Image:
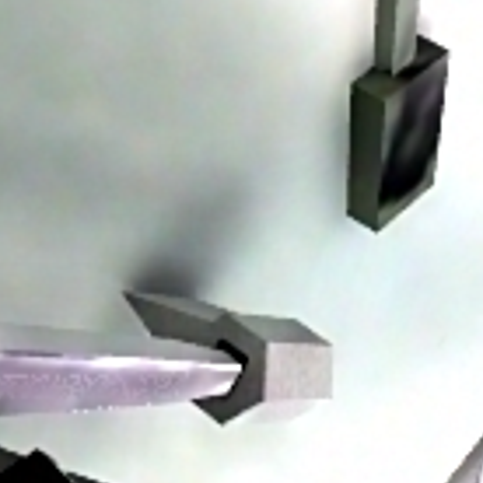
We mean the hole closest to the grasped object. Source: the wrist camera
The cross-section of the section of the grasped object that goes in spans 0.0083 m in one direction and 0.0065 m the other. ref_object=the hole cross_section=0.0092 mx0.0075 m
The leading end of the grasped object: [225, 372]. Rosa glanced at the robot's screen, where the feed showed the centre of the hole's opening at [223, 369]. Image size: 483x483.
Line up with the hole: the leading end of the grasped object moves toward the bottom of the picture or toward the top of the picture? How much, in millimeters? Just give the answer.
0.5 mm up
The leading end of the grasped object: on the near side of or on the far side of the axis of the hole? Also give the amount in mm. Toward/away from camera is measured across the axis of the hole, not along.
3.6 mm to the near side
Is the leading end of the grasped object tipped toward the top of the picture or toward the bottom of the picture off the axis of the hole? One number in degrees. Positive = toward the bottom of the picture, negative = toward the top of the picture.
0.2
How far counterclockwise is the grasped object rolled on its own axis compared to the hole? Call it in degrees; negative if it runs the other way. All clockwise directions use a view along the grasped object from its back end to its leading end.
-7.0
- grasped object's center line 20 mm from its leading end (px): [153, 371]
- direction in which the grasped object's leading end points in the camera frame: [0.56, -0.04, 0.83]
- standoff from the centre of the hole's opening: 4.9 mm
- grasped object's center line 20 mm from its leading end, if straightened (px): [152, 372]
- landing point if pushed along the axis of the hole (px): [240, 372]
